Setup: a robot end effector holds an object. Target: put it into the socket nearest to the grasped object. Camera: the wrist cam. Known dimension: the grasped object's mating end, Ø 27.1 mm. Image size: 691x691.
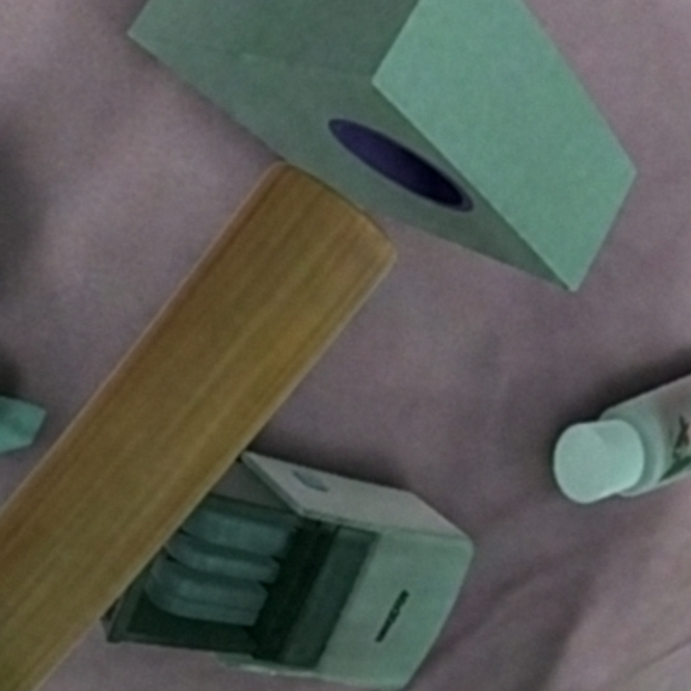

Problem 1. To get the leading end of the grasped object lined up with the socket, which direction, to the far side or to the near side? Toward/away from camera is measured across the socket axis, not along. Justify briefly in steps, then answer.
Leading end at (339, 205), socket at (400, 166)
Gap along the axis ≈ 14.7 mm
Pushed straight in, it lands at (382, 134)
Its miss has a component of 17.8 px to the near side
Scale that way ≈ 1.25 px/mm
Offset = 17.8 / 1.25 = 14.2 mm
=> far side
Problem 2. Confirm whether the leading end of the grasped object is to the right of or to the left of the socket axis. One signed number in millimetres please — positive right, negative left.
-5.9
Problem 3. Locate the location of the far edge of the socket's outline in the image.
(391, 178)
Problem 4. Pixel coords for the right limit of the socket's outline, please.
(461, 204)
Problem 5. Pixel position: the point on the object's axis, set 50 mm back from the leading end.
(159, 432)
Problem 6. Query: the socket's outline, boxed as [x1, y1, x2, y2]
[337, 125, 463, 205]
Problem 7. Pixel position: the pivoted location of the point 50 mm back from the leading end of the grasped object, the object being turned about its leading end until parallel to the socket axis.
(182, 449)
